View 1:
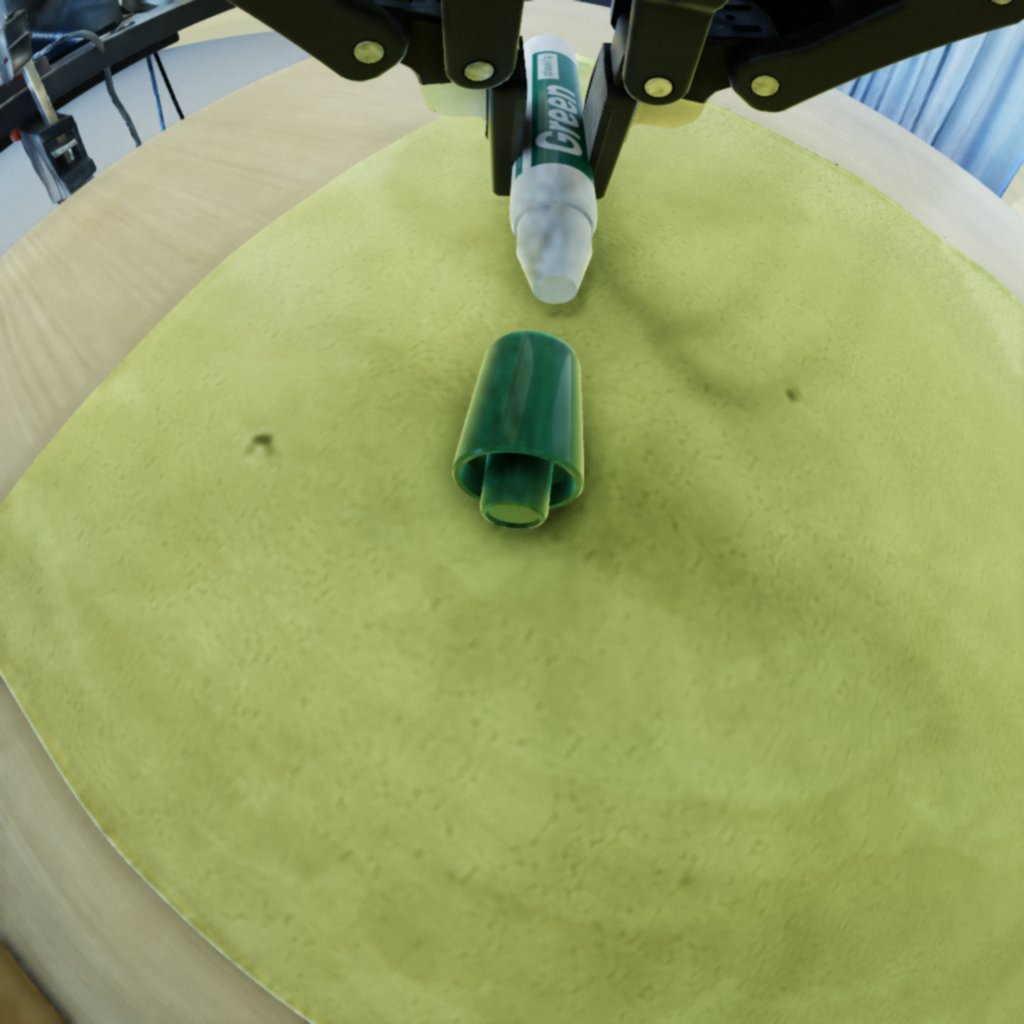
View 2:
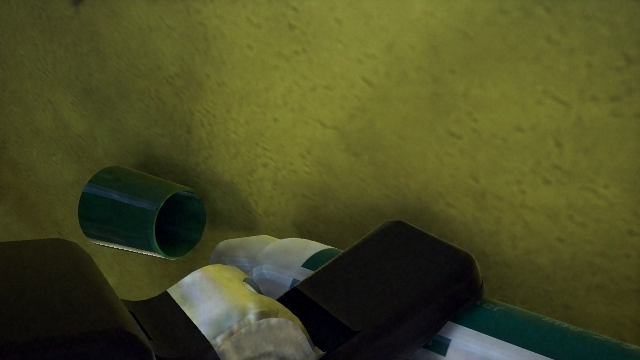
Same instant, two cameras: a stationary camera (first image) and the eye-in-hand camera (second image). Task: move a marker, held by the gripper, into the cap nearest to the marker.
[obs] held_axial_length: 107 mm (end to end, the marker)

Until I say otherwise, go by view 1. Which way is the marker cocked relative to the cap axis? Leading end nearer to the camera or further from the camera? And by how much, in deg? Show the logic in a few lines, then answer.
Leading end at [555, 290]
50 mm back along its center line: [551, 142]
If it were straight, that would be at [566, 168]
The difference has a component of 25.2 px nearer to the camera
At about 3.42 px/mm, that's 25.2 / 3.42 = 7.4 mm
Its rear end leans asin(7.4 / 50) = 9° that way, so its leading end points further from the camera
Final answer: 9° further

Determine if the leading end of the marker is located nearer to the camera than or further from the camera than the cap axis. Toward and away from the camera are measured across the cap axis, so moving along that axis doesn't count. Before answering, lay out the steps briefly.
View 1: leading end at [555, 290], cap at [532, 363]
View 2: leading end at [225, 259], cap at [180, 224]
Let g be the gap along the axis, d the offset away from view 1's camera, and s the offset to the right in view 1
s ≈ 2.5 mm
In view 1 it looks 13.9 mm out along the axis: 0.76 g - 0.65 d + 0.01 s = 13.9
In view 2 it looks 10.5 mm out along the axis: 0.72 g + 0.45 d + 0.54 s = 10.5
Solving: g = 15.1 mm, d = -3.7 mm
Final answer: Nearer

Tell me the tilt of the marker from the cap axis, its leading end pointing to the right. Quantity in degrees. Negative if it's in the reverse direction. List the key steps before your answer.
Leading end at [555, 290]
50 mm back along its center line: [551, 142]
If it were straight, that would be at [566, 168]
The difference has a component of 18.0 px to the left
At about 4.13 px/mm, that's 18.0 / 4.13 = 4.4 mm
Its rear end leans asin(4.4 / 50) = 5° that way, so its leading end points to the right
Final answer: 5

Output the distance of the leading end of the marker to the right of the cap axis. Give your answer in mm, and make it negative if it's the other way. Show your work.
Leading end at [555, 290], cap at [532, 363]
Gap along the axis ≈ 15.1 mm
Pushed straight in, it lands at [549, 350]
Its miss has a component of 15.3 px to the right
Scale that way ≈ 6.11 px/mm
Offset = 15.3 / 6.11 = 2.5 mm
Final answer: 2.5

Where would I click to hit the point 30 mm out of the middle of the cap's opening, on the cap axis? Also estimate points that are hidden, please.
[545, 256]

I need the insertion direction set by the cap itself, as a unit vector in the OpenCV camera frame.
[-0.12, 0.91, -0.41]

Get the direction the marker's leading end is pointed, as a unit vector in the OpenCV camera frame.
[-0.03, 0.96, -0.27]

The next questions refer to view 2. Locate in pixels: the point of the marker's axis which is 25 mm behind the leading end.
[311, 293]

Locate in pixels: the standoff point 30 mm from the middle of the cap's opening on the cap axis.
[291, 253]

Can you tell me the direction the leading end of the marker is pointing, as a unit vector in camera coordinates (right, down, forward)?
[-0.70, -0.17, 0.69]

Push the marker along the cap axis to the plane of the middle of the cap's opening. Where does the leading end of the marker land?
[173, 243]
